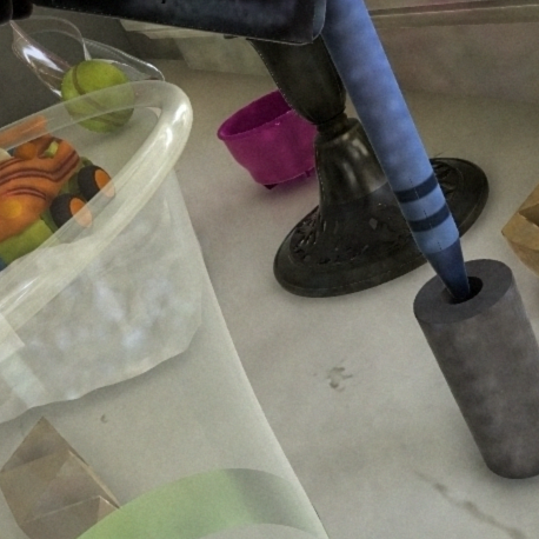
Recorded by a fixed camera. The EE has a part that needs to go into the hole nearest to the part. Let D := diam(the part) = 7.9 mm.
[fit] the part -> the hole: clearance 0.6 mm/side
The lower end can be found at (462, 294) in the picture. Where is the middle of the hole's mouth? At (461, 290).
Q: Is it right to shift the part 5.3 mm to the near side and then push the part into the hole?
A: Not yet. That move goes the wrong way. Move the part 5.3 mm to the far side. Then push it straight in.
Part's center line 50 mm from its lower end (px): (350, 39)
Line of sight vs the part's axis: 59°
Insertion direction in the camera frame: [0.37, 0.73, 0.57]
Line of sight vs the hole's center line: 59°
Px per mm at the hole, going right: 5.0
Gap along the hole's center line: 2.3 mm
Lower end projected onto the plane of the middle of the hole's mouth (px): (465, 303)
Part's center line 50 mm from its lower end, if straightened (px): (354, 38)
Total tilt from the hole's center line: 1°
